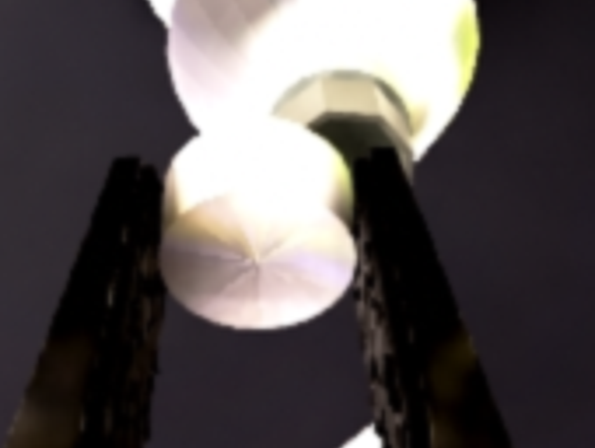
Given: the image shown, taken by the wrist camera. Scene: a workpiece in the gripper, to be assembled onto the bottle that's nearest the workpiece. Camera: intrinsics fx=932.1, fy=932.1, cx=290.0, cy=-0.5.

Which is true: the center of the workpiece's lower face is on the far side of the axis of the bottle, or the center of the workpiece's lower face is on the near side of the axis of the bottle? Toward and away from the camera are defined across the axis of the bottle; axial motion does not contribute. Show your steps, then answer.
Leading end at (258, 182), bottle at (346, 172)
Gap along the axis ≈ 6.0 mm
Pushed straight on, it lands at (258, 163)
Its miss has a component of 16.9 px to the near side
Scale that way ≈ 5.41 px/mm
Offset = 16.9 / 5.41 = 3.1 mm
So: Near side

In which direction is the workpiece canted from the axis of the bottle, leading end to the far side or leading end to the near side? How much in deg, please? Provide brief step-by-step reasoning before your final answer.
Leading end at (258, 182)
10 mm back along its center line: (258, 229)
If it were straight, that would be at (258, 218)
The difference has a component of 11.9 px to the far side
At about 5.88 px/mm, that's 11.9 / 5.88 = 2.0 mm
Its rear end leans asin(2.0 / 10) = 12° that way, so its leading end points to the near side
So: 12° to the near side

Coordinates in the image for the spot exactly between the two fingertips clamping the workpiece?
(258, 223)

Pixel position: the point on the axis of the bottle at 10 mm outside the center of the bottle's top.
(351, 205)

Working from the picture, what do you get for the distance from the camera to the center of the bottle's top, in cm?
15.5 cm
